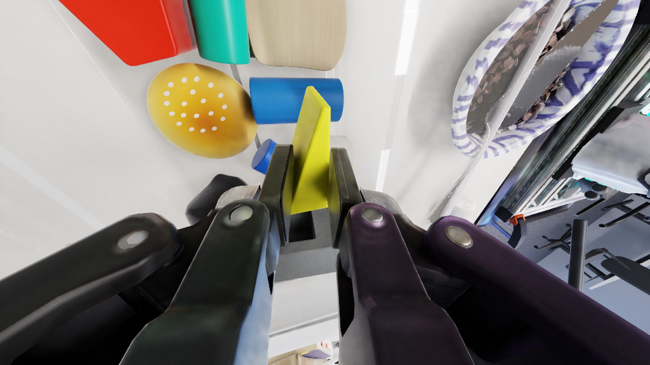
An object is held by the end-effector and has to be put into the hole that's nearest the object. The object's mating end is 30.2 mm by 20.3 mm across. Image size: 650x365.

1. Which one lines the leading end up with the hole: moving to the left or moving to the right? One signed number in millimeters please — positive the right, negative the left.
-5
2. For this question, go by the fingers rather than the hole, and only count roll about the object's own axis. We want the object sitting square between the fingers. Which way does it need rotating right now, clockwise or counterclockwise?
It needs rotating clockwise, by 11°.
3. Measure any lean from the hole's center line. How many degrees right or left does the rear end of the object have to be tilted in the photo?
2° right.
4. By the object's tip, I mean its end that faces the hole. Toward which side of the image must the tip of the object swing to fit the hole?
Left
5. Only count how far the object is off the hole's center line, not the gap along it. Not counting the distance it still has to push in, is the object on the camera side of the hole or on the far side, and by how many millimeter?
On the camera side, 18 mm.
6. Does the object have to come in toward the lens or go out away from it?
out
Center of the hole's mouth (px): [299, 223]
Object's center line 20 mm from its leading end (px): [299, 159]
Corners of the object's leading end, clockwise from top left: [282, 177], [315, 171], [328, 208], [287, 216]
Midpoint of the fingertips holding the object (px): [308, 165]
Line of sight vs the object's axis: 48°
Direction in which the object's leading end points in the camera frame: [0.01, 0.77, 0.64]
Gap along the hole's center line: 48 mm
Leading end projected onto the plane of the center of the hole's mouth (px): [307, 243]
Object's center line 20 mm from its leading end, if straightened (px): [300, 158]
